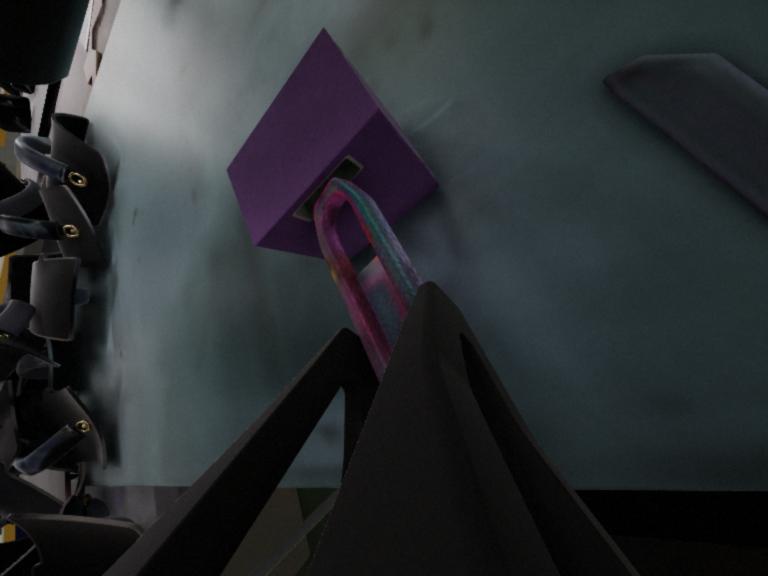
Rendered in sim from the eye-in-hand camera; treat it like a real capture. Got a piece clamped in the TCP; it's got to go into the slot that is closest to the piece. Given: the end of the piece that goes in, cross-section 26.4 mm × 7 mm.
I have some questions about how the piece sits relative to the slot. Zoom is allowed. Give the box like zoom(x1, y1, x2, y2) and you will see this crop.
zoom(250, 80, 480, 310)
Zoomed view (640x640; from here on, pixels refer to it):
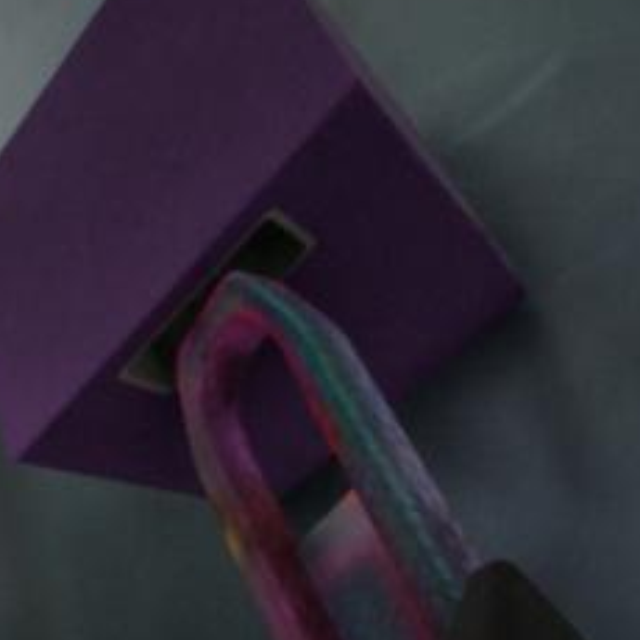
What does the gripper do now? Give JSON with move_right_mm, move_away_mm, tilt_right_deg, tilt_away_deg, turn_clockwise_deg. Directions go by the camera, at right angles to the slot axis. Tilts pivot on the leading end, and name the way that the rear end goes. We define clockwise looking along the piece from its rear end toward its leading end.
{"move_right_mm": -0.4, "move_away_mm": -0.3, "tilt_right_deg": 0, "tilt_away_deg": 0, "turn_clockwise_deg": 14}
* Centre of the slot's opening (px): [214, 311]
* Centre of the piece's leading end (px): [221, 318]
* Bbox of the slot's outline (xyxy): [123, 215, 309, 389]
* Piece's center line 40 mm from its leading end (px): [356, 582]
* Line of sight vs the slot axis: 49 degrees
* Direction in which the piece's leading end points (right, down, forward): [-0.44, -0.85, 0.30]
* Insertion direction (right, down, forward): [-0.44, -0.85, 0.29]
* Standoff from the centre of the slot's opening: 1 mm
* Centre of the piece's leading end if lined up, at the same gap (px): [217, 318]
